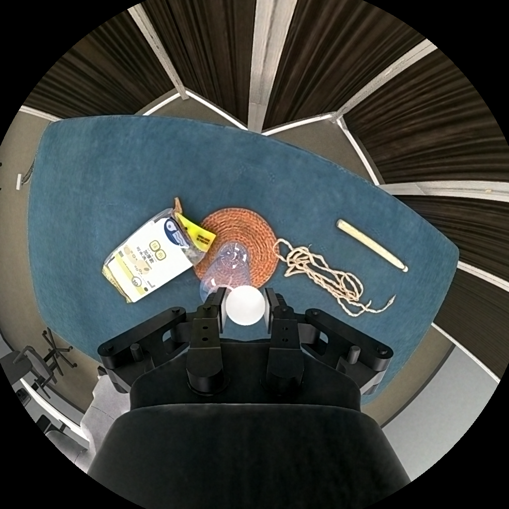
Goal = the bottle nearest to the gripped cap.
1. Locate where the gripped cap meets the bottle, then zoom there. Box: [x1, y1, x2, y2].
[180, 240, 320, 380]
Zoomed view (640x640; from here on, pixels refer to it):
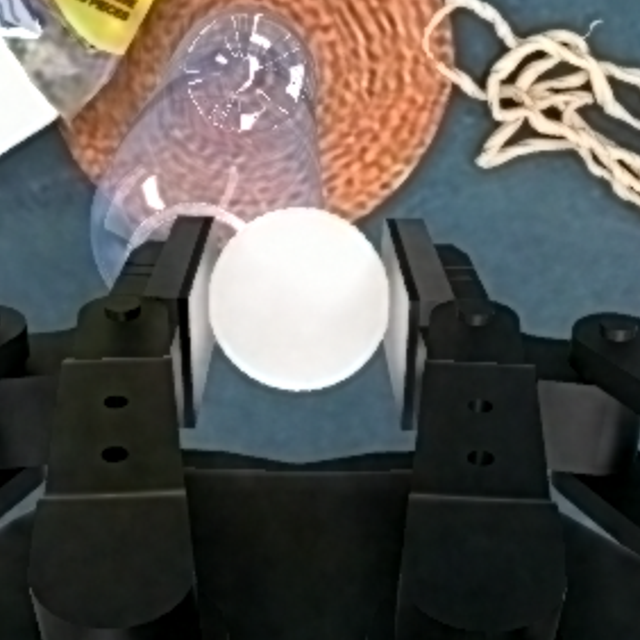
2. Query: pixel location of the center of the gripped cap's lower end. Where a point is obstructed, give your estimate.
[299, 294]
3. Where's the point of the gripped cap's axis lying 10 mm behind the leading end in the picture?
[299, 303]
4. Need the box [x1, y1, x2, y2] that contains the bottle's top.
[123, 203, 270, 334]
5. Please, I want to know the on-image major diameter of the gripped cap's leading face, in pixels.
176 px
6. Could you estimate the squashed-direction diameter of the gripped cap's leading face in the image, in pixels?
171 px
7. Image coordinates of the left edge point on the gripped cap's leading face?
[212, 283]
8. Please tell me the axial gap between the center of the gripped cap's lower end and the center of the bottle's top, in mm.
22.5 mm
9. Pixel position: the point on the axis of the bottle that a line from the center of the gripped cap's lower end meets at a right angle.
[184, 328]
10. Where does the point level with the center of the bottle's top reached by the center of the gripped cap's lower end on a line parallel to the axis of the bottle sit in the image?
[299, 239]
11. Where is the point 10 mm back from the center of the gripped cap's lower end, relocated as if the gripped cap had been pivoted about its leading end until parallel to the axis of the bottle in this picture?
[299, 322]
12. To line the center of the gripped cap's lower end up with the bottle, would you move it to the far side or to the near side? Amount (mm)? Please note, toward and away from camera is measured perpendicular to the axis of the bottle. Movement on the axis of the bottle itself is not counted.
far side, 10.3 mm
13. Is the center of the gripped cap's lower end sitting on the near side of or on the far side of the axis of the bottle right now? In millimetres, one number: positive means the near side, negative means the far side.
10.3
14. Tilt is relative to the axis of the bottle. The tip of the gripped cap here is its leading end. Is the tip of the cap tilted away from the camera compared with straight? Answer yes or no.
yes
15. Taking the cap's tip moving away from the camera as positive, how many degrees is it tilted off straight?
20°
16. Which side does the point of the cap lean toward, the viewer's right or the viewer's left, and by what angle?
The viewer's right, 3°
